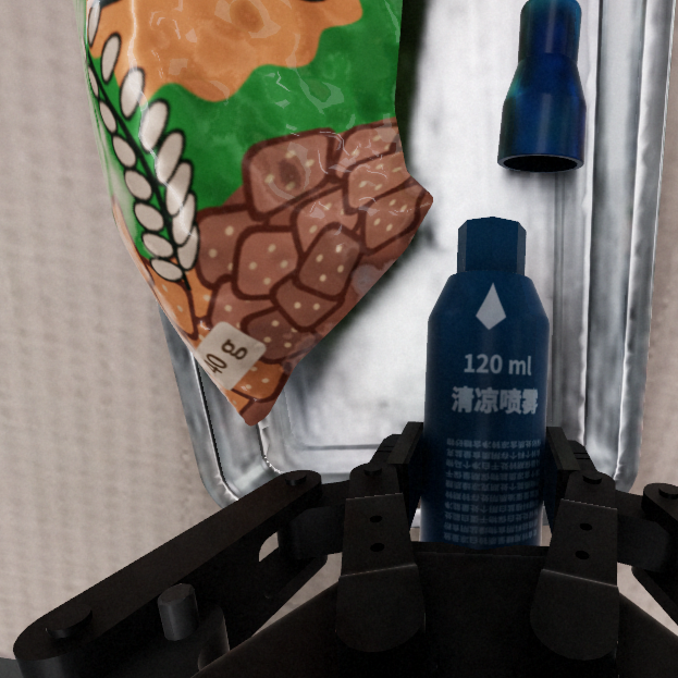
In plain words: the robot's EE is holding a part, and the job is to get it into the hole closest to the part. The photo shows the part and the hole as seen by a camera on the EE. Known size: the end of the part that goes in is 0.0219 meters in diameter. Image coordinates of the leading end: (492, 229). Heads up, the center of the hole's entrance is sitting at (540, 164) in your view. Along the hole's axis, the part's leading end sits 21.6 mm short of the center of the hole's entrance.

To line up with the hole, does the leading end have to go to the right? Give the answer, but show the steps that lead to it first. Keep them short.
Leading end at (492, 229), hole at (540, 164)
Gap along the axis ≈ 21.6 mm
Pushed straight in, it lands at (495, 160)
Its miss has a component of 44.8 px to the left
Scale that way ≈ 2.99 px/mm
Offset = 44.8 / 2.99 = 15.0 mm
Answer: Yes
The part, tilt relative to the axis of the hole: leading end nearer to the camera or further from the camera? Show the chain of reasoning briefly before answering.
If it were straight, the part would be seen about 86° from end-on
It's seen about 70° from end-on
Its tail end leans 86 - 70 = 16° nearer to the camera, so its leading end points further from the camera
Answer: Further
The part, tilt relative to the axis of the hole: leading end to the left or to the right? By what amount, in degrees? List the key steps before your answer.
Leading end at (492, 229)
50 mm back along its center line: (486, 374)
If it were straight, that would be at (485, 369)
The difference has a component of 2.7 px to the right
At about 2.75 px/mm, that's 2.7 / 2.75 = 1.0 mm
Its tail end leans asin(1.0 / 50) = 1° that way, so its leading end points to the left
Answer: 1° left
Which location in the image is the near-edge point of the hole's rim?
(542, 155)
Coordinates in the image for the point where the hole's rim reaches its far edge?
(537, 171)
